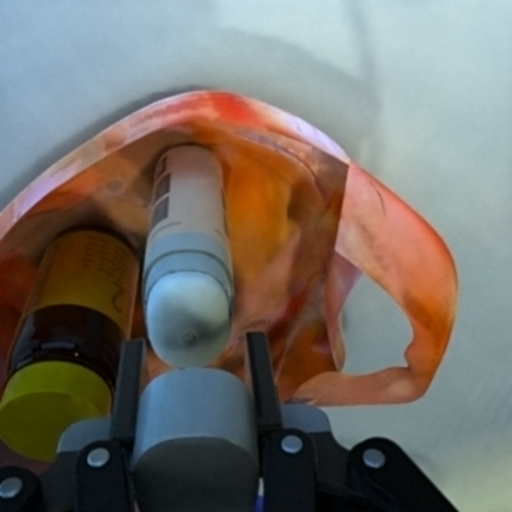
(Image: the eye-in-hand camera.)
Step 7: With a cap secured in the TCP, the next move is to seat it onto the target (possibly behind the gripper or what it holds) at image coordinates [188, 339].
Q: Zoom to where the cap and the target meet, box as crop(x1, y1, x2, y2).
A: crop(20, 202, 330, 512)
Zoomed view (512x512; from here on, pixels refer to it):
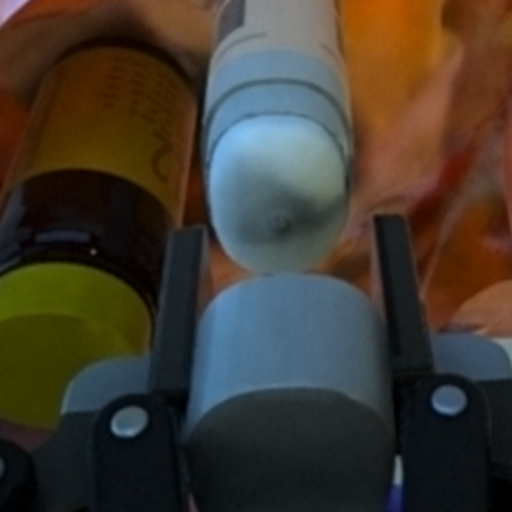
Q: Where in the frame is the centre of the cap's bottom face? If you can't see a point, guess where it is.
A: x=293, y=365
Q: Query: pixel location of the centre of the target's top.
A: x=277, y=226
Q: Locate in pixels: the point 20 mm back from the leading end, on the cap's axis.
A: x=291, y=473
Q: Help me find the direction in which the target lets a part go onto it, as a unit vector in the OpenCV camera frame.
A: [-0.08, -0.57, 0.82]
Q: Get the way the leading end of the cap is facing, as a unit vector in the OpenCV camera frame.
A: [-0.07, -0.58, 0.81]
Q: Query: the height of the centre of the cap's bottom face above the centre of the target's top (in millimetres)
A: 32 mm
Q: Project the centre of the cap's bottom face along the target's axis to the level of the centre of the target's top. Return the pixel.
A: x=292, y=233
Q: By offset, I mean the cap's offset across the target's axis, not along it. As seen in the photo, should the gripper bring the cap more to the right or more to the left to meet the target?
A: It should bring it more to the left.
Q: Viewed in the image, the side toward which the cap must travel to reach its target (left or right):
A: Left
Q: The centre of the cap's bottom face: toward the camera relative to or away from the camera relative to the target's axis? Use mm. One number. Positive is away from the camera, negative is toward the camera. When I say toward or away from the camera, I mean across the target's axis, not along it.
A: 2
